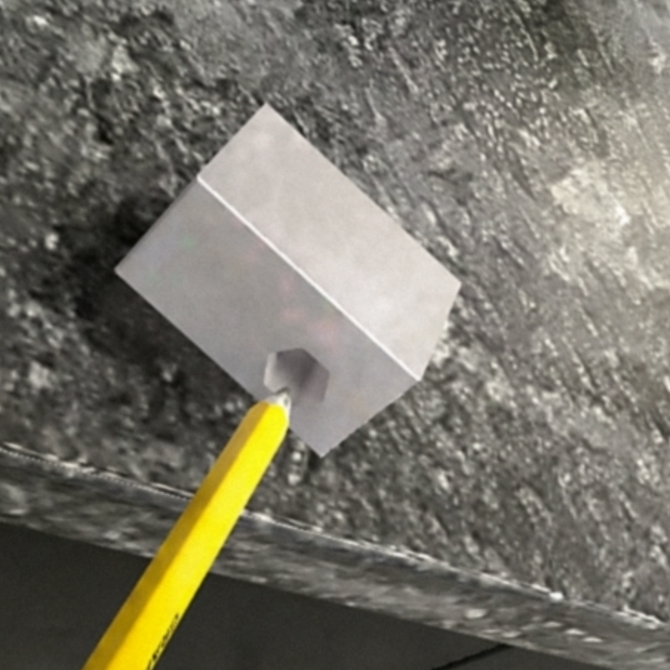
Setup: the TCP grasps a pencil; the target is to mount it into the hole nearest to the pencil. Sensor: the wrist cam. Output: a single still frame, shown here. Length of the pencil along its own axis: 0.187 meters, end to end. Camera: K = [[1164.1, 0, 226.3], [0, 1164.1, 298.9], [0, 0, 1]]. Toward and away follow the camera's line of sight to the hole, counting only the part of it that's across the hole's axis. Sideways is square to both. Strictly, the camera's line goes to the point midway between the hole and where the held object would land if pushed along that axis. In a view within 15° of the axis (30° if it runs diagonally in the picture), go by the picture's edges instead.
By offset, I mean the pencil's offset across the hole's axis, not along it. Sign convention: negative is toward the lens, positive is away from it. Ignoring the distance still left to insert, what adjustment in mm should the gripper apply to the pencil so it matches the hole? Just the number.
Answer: 2.0

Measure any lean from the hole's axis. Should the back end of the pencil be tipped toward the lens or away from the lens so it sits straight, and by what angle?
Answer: Away from the lens, 5°
